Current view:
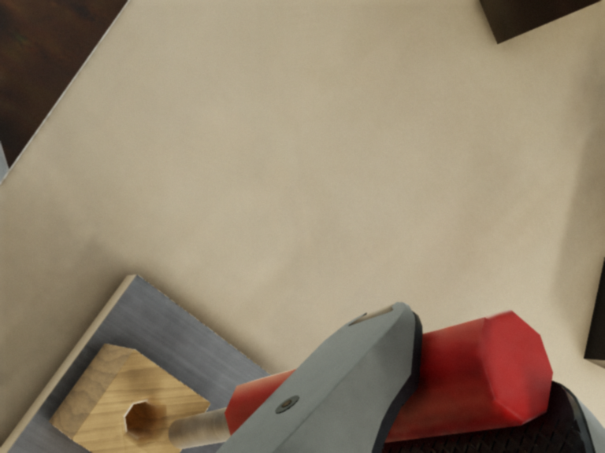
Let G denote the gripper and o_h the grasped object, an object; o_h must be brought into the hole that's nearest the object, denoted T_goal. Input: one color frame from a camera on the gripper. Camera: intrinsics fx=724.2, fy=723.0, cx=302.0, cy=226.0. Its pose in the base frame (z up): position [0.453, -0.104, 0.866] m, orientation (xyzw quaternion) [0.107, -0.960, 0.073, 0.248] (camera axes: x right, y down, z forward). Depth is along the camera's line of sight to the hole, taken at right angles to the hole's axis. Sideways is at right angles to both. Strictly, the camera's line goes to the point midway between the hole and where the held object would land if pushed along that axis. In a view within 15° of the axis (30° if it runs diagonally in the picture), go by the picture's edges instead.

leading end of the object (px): (180, 433)
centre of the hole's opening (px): (144, 420)
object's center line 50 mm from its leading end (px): (279, 413)
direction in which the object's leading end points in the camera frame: [-0.59, 0.31, 0.74]
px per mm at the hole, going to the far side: 3.2
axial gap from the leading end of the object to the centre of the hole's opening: 8 mm
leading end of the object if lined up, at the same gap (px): (153, 424)
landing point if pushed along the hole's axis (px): (171, 429)
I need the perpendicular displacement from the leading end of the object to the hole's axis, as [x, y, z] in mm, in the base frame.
[8.5, -1.6, 0.0]
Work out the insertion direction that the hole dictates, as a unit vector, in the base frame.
[0.00, 0.00, -1.00]
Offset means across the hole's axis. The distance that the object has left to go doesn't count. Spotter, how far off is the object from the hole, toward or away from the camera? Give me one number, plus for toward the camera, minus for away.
-9 mm
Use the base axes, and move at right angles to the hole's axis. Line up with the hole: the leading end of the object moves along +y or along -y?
-y
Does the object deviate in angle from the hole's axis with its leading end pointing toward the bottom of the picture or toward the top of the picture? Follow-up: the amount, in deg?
down, 15.6 degrees
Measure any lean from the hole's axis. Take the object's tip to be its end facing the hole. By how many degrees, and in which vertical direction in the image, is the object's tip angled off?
15.6° down
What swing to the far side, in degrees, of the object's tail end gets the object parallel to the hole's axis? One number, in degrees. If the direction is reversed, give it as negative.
-0.8
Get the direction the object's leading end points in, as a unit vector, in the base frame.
[0.09, 0.25, -0.96]
